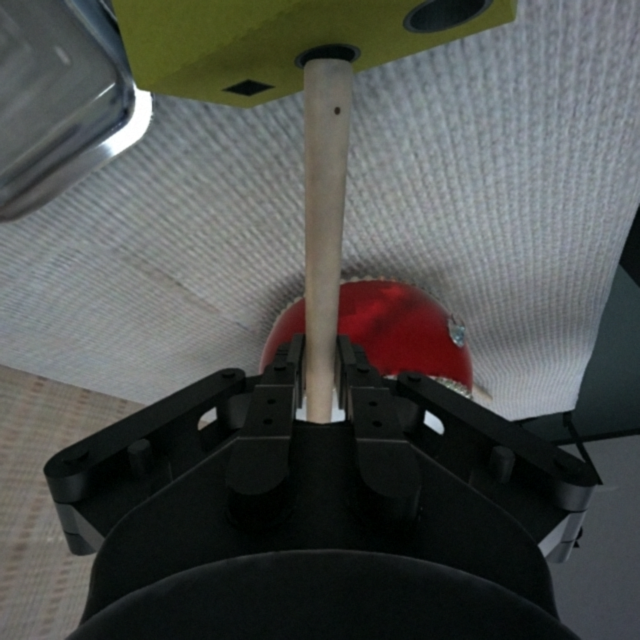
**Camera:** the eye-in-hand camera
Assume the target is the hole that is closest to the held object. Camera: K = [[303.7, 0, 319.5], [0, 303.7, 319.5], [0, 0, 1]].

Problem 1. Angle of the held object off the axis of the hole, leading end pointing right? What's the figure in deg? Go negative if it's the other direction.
+7
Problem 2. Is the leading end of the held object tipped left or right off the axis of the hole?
right
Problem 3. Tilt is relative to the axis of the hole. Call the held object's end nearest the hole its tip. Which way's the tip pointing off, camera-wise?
Toward the camera.
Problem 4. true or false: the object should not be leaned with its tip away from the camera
false
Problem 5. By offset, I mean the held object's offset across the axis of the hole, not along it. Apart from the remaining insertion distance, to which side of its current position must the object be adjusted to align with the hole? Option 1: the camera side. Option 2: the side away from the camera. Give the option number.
2
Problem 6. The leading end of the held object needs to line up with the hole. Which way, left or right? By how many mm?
left, 0.3 mm
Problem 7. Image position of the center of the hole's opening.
(327, 58)
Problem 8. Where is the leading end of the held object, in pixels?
(328, 60)
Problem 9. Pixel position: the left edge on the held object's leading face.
(304, 60)
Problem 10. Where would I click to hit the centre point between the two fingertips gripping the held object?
(320, 356)
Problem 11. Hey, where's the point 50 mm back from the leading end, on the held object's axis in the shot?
(324, 222)
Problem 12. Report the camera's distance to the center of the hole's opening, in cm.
13.5 cm
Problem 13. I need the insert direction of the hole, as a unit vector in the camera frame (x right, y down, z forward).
[-0.10, -0.91, -0.40]
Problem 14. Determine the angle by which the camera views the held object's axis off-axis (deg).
83°
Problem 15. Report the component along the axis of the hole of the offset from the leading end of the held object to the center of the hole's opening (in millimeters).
3.3 mm
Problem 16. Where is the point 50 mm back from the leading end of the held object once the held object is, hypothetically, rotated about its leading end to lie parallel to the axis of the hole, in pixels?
(340, 226)
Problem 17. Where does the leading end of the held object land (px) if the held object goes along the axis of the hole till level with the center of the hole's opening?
(327, 47)
